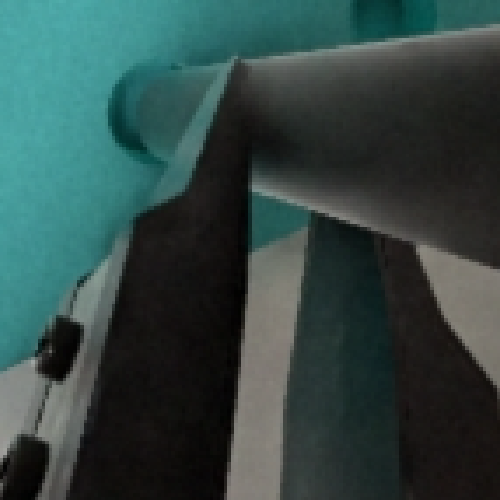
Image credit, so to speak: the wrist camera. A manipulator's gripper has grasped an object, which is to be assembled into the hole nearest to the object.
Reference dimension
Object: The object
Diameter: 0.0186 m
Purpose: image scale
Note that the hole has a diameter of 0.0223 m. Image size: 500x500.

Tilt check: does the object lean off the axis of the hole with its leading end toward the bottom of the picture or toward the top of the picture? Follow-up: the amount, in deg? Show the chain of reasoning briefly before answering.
Leading end at [180, 116]
50 mm back along its center line: [273, 124]
If it were straight, that would be at [268, 172]
The difference has a component of 46.8 px toward the top of the picture
At about 7.24 px/mm, that's 46.8 / 7.24 = 6.5 mm
Its back end leans asin(6.5 / 50) = 7° that way, so its leading end points toward the bottom of the picture
Answer: 7° down
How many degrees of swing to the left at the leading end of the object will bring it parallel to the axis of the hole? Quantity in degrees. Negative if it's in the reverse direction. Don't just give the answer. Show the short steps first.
Leading end at [180, 116]
50 mm back along its center line: [273, 124]
If it were straight, that would be at [268, 172]
The difference has a component of 6.8 px to the right
At about 6.68 px/mm, that's 6.8 / 6.68 = 1.0 mm
Its back end leans asin(1.0 / 50) = 1° that way, so its leading end points to the left
Answer: -1
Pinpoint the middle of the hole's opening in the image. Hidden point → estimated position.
[160, 111]
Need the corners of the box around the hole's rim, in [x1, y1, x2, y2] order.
[107, 57, 211, 166]
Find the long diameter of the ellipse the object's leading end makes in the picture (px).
94
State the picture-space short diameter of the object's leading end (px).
88
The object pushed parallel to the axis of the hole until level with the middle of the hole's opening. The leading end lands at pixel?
[174, 112]
